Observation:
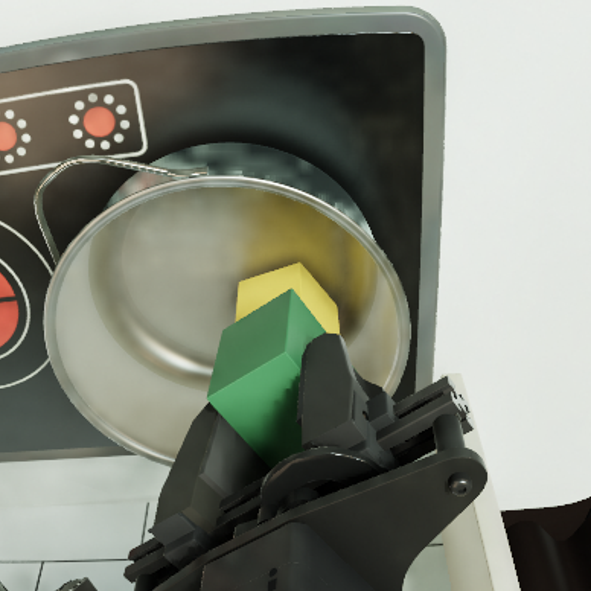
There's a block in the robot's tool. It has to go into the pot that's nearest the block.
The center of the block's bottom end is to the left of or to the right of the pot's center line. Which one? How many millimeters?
right, 21.8 mm
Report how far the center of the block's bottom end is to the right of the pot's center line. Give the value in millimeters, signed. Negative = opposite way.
21.8
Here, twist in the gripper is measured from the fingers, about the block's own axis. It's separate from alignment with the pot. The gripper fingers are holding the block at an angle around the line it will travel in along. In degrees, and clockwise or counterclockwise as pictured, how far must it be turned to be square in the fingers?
2 degrees, counterclockwise
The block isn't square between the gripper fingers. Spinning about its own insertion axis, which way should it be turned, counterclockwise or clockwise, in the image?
counterclockwise
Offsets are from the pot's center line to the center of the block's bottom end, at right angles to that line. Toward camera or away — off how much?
7.1 mm toward the camera.
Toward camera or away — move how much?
7.1 mm away from the camera.
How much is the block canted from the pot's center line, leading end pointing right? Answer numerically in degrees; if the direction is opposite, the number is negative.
3
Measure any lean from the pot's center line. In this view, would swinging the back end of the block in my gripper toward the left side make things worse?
Yes
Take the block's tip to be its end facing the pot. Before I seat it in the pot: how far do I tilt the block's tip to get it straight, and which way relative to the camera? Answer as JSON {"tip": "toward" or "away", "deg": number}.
{"tip": "toward", "deg": 5}
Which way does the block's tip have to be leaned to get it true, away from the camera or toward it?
Toward
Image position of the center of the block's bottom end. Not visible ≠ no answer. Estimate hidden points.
(293, 354)
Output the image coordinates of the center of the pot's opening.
(224, 347)
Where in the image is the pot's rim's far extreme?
(224, 471)
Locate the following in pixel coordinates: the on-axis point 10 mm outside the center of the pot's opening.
(223, 366)
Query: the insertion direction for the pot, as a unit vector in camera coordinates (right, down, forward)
[-0.03, -0.68, 0.74]
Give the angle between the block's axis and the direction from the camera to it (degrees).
32 degrees
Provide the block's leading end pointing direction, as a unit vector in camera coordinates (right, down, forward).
[0.03, -0.61, 0.79]
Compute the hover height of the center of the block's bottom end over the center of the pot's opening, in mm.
11.9 mm
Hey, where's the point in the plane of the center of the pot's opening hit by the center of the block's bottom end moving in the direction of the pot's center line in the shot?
(293, 332)
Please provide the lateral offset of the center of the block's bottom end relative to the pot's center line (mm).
22.9 mm
